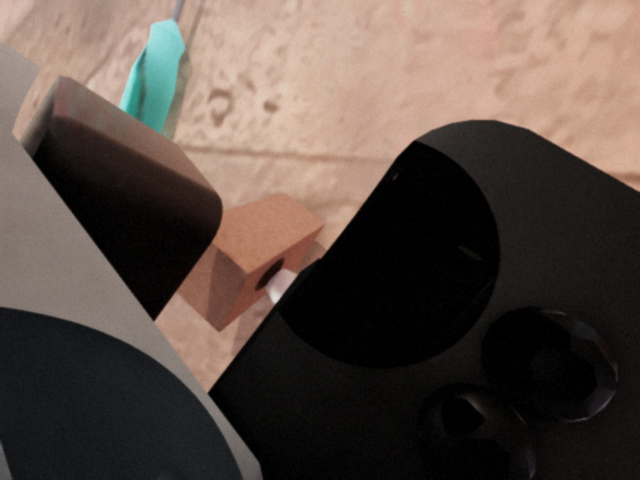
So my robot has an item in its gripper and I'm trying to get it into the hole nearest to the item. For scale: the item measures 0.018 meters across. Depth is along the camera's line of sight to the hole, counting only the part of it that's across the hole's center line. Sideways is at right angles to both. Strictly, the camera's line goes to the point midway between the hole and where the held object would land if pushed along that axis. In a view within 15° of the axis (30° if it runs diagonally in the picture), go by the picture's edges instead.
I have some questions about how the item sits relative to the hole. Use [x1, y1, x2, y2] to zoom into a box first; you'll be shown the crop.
[230, 230, 330, 330]
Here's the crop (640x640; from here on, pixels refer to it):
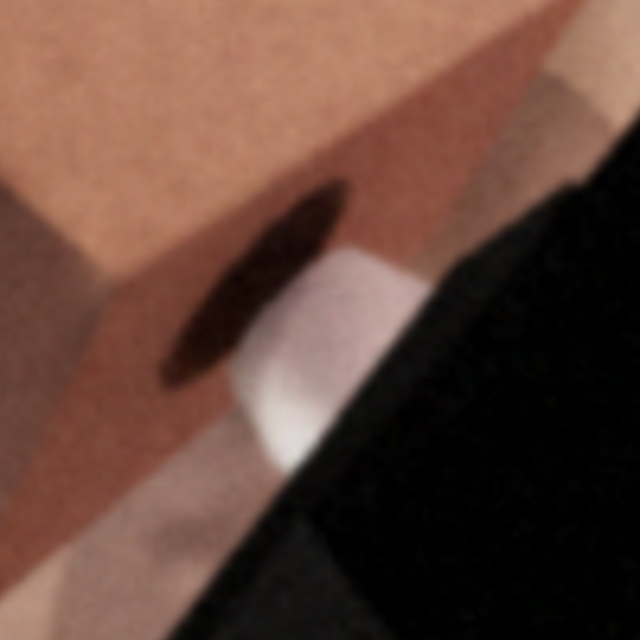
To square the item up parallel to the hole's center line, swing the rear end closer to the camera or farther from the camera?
farther
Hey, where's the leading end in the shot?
(296, 317)
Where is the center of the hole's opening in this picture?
(258, 285)
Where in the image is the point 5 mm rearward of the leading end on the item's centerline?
(341, 359)
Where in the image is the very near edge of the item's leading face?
(272, 296)
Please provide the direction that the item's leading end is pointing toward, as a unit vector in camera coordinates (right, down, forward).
[-0.75, -0.60, 0.28]
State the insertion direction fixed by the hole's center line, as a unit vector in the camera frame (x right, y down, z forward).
[-0.78, -0.61, 0.15]
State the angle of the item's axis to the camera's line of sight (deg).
72 deg
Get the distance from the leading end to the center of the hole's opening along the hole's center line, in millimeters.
4.0 mm
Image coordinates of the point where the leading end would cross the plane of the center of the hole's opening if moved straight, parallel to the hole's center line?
(258, 284)
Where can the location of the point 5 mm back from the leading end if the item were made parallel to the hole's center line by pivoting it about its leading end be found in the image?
(344, 358)
